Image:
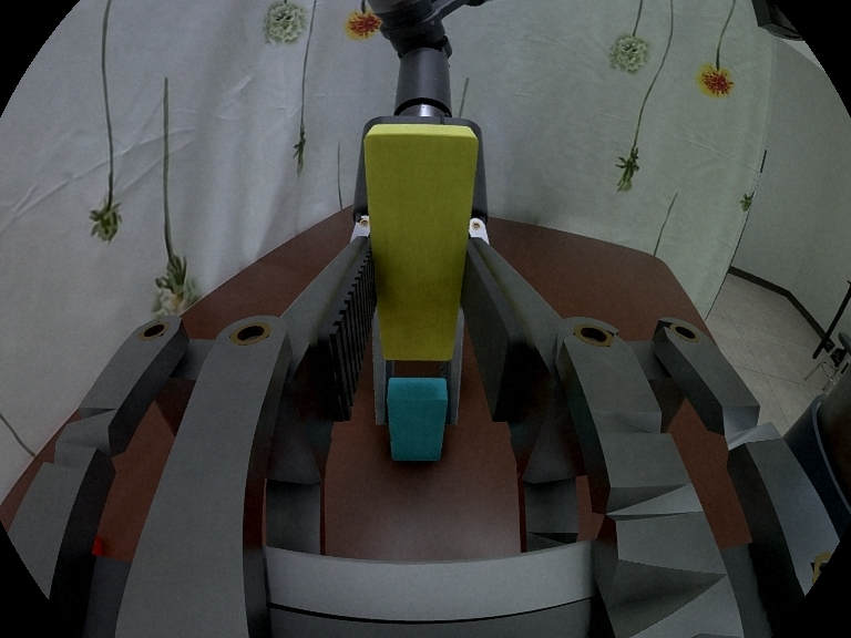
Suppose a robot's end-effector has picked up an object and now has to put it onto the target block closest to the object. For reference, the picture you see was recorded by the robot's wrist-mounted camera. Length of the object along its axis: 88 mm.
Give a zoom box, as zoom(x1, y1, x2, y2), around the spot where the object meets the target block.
zoom(170, 30, 630, 490)
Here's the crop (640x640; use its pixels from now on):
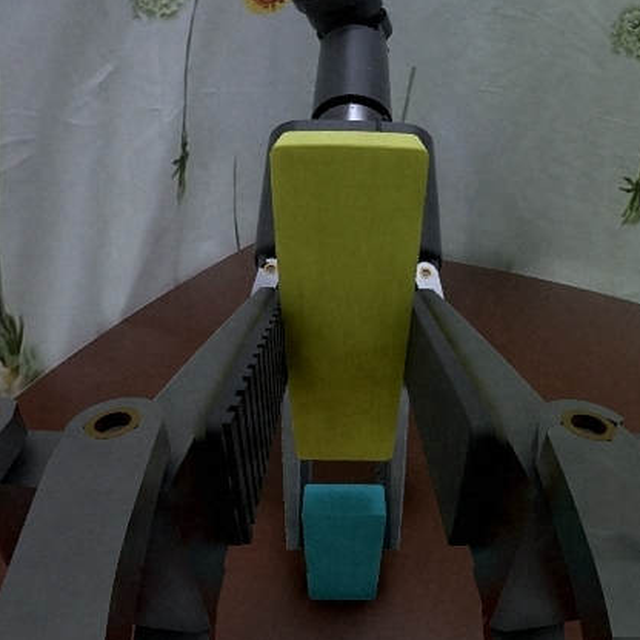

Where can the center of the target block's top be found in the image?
(344, 498)

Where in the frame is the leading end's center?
(344, 443)

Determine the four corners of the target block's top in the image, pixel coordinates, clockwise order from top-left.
(304, 482), (383, 483), (386, 514), (302, 513)

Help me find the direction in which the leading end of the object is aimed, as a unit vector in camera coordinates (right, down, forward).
[-0.03, 0.70, 0.71]

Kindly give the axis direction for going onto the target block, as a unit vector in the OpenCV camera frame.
[-0.03, 0.81, 0.59]

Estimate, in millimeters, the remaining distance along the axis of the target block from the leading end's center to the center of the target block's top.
25.7 mm

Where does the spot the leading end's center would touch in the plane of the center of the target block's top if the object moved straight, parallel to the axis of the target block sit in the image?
(343, 499)

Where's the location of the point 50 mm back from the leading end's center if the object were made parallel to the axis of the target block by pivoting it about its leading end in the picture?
(348, 288)

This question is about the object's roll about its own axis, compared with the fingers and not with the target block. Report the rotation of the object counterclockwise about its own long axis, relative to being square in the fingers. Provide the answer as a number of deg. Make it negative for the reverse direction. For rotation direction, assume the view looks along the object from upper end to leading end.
-1

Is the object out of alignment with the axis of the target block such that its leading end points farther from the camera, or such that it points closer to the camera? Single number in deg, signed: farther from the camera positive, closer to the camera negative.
9

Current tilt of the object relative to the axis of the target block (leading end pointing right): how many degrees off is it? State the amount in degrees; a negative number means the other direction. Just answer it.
0

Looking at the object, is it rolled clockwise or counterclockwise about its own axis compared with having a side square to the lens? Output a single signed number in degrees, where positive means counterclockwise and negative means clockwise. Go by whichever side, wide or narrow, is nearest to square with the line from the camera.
0

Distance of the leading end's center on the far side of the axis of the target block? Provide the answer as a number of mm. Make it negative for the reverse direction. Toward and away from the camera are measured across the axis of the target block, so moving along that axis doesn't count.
-0.7
